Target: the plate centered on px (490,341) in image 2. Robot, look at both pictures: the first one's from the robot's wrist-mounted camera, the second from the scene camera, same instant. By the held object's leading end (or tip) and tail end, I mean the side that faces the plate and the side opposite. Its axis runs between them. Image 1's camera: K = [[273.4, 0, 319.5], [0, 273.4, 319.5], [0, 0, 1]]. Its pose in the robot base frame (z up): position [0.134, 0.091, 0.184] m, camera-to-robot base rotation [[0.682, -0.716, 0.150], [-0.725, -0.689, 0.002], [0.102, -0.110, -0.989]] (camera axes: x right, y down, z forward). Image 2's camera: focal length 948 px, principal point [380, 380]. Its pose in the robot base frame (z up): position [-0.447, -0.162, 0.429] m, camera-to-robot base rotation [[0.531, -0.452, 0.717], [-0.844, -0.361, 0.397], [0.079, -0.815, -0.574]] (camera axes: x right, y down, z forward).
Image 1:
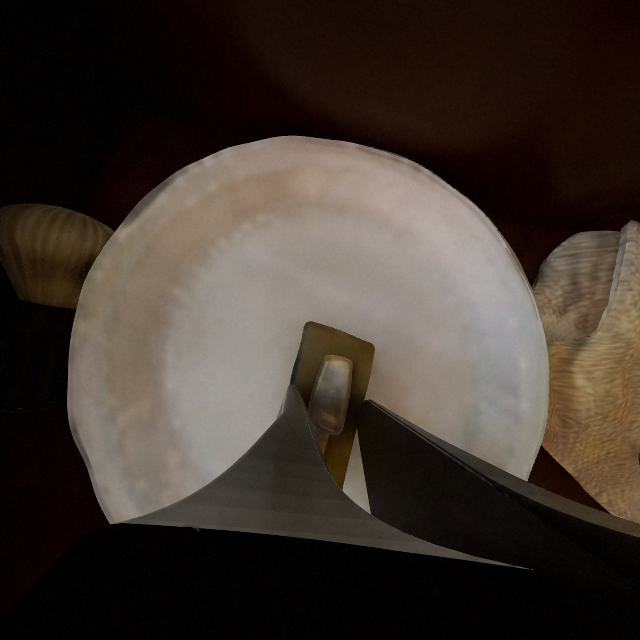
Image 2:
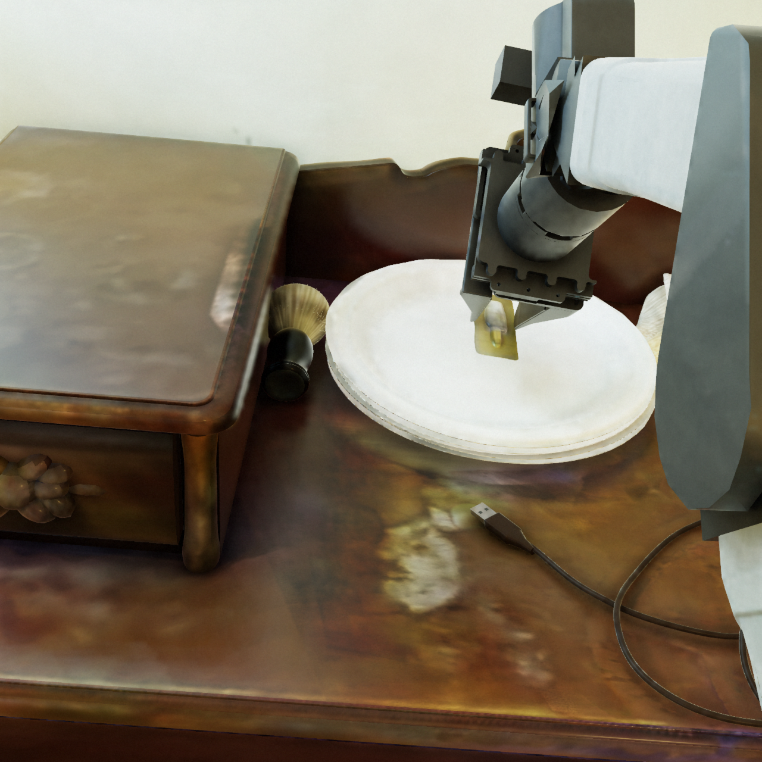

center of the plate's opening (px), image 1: [329, 368]
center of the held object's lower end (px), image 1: [322, 411]
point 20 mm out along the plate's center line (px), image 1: [335, 371]
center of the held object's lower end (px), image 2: [493, 324]
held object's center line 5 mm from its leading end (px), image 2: [495, 319]
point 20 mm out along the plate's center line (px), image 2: [494, 319]
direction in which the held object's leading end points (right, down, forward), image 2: [-0.19, 0.71, 0.68]
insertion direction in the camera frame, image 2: [-0.08, 0.82, 0.57]
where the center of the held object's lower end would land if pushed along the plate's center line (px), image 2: [488, 353]
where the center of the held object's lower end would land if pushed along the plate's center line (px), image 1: [317, 400]
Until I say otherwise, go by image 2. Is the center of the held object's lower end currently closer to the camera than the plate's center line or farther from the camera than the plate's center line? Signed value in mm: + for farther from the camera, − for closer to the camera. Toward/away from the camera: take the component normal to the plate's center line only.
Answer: -17.5
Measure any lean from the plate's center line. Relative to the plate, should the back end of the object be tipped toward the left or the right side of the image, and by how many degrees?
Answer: Toward the left side, 8 degrees
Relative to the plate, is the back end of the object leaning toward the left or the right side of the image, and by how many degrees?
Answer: Toward the right side, 8 degrees
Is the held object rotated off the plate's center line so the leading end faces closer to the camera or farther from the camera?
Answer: farther
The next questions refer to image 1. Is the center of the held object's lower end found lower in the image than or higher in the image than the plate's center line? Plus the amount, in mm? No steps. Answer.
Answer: lower, 16.3 mm
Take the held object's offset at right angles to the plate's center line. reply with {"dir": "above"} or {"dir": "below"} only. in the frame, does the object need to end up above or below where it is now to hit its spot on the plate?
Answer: {"dir": "above"}
